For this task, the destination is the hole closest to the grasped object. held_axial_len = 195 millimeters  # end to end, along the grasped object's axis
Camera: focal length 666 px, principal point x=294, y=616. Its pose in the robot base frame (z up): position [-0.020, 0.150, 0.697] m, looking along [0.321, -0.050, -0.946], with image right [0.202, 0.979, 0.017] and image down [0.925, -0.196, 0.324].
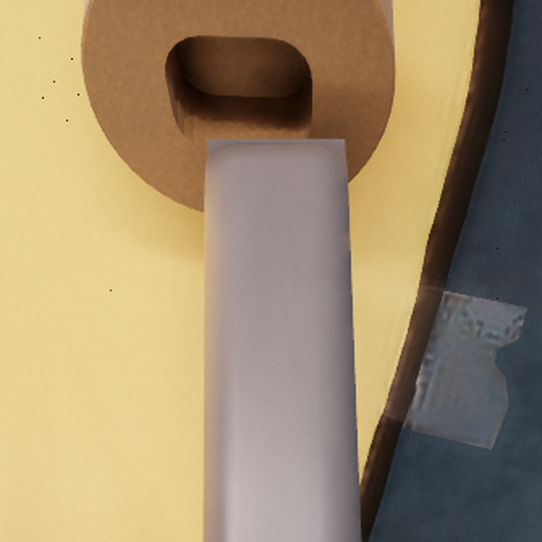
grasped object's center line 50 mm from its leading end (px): x=279, y=310
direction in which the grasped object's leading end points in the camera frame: [-0.02, -0.99, 0.16]
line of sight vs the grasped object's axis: 45°
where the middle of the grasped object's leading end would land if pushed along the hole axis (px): x=276, y=104
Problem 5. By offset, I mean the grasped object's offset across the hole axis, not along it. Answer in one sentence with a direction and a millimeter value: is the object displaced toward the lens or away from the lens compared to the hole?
It is displaced 0.8 mm away from the lens.
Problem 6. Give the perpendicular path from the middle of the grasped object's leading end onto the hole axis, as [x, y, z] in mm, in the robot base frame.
[-2.6, -9.2, 1.0]
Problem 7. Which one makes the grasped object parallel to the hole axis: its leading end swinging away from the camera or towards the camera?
away
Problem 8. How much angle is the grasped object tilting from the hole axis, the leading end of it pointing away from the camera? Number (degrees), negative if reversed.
-3
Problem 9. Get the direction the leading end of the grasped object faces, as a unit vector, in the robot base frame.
[-0.86, 0.17, -0.47]
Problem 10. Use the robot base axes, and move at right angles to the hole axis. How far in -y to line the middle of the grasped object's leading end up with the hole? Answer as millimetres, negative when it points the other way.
9.2
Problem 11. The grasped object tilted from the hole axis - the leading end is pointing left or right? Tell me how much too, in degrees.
left, 1°
